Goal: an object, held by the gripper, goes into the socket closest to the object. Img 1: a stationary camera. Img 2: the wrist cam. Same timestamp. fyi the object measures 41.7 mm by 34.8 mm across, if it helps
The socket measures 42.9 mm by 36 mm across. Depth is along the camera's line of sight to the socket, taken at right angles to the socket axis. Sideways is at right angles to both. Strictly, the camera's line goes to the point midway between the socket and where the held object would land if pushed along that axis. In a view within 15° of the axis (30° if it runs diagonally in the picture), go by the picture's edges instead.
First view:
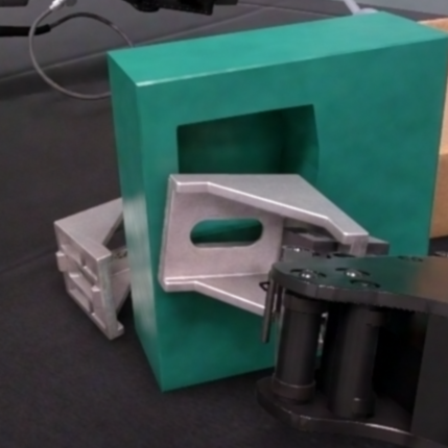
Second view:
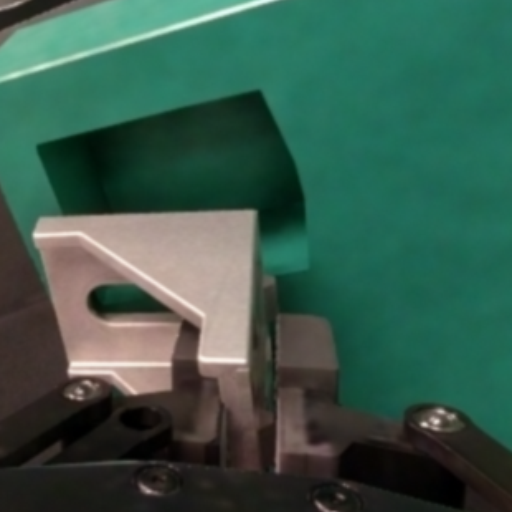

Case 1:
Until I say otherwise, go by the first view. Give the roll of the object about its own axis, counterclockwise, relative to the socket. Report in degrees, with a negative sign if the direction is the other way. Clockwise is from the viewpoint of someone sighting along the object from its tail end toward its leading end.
-9.4

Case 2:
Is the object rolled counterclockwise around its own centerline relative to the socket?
no

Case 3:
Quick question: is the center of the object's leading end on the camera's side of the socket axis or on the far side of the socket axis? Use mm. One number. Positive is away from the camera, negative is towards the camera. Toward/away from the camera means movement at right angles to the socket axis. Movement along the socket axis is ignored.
8

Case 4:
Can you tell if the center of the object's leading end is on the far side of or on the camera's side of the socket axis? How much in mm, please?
far side, 8 mm

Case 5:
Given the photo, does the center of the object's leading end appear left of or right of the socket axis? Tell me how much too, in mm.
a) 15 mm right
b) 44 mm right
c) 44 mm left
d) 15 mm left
d

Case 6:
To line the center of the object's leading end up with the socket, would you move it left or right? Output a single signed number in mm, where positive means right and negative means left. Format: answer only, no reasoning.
15

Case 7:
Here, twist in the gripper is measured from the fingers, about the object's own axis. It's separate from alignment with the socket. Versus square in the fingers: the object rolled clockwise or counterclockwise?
counterclockwise
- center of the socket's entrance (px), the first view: (250, 172)
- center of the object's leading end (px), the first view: (226, 223)
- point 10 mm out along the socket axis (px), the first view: (264, 185)
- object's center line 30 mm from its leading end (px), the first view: (266, 275)
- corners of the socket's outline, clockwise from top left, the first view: (175, 125), (320, 101), (317, 213), (182, 239)
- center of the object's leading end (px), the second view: (162, 284)
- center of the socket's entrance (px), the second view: (178, 206)
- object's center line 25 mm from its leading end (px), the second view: (141, 375)
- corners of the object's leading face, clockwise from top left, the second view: (67, 270), (256, 263), (260, 299), (75, 303)
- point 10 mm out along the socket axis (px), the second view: (171, 236)
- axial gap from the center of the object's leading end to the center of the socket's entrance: 0 mm
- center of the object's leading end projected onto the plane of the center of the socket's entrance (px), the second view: (162, 282)
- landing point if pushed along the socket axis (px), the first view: (226, 223)

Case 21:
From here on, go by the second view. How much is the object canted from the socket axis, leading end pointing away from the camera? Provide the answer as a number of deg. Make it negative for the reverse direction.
-0.4
